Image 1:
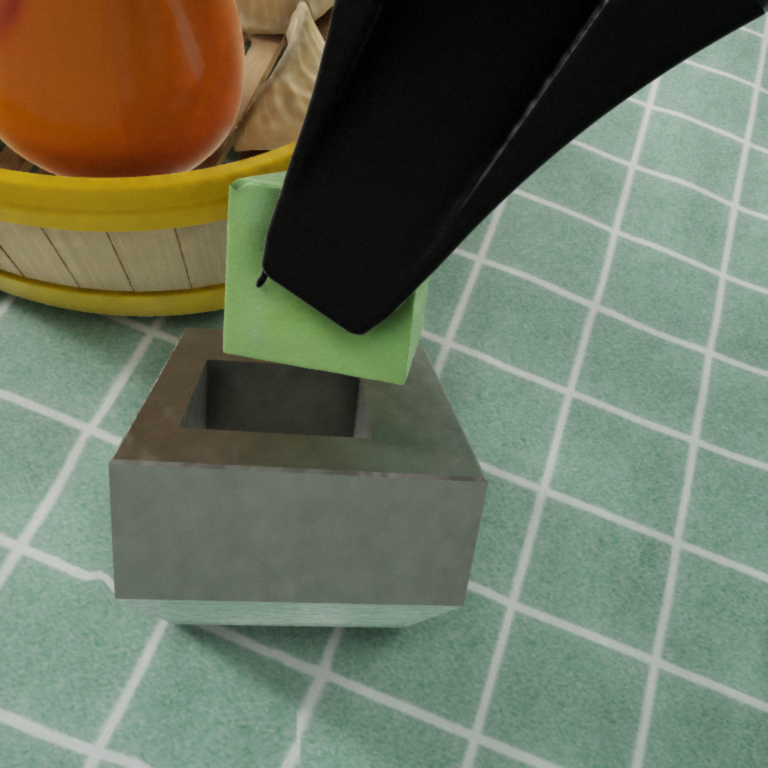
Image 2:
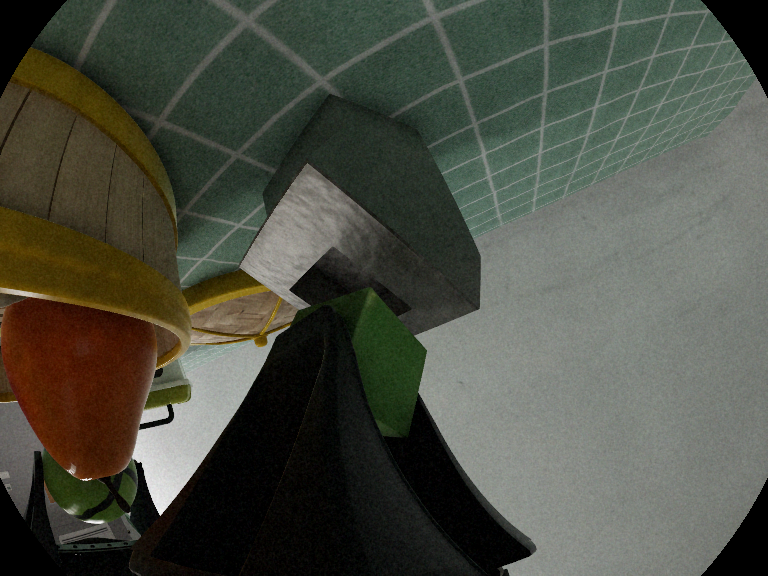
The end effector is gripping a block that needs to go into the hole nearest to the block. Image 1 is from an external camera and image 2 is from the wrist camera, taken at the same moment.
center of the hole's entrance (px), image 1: (281, 394)
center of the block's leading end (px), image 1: (332, 344)
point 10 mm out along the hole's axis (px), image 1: (284, 352)
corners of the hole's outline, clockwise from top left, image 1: (207, 358), (360, 369), (373, 438), (178, 427)
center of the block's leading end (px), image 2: (361, 329)
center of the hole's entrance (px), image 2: (345, 298)
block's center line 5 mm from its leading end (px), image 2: (357, 341)
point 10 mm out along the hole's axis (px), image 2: (337, 318)
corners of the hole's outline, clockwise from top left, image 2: (287, 289), (333, 246), (413, 308), (355, 336)
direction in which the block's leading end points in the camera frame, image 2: [0.25, -0.71, 0.65]
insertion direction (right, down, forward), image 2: [0.24, -0.73, 0.64]
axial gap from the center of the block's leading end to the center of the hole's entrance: 14.5 mm
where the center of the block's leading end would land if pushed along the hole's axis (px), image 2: (372, 298)
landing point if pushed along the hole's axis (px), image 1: (326, 408)
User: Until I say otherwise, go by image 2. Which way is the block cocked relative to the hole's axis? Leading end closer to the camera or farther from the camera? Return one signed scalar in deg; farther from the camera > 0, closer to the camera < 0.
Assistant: 1
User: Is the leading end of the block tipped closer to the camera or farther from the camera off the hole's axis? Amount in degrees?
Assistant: 1° farther
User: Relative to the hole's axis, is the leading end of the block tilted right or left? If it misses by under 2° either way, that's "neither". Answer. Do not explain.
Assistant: neither
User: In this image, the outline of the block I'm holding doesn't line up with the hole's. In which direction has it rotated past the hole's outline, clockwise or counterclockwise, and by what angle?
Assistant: Clockwise, 14°.
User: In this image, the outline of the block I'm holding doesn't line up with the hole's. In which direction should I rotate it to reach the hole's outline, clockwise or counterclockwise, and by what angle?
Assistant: Counterclockwise, 14°.
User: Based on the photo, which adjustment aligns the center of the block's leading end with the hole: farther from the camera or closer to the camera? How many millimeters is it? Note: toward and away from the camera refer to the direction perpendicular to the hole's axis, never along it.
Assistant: 6.5 mm farther
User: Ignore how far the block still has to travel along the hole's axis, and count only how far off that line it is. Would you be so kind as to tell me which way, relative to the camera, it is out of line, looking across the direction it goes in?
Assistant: Toward the camera
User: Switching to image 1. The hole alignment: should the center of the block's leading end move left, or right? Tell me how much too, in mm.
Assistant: 9.9 mm left
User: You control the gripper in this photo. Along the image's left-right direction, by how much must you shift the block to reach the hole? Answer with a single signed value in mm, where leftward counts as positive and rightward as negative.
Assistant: +9.9 mm
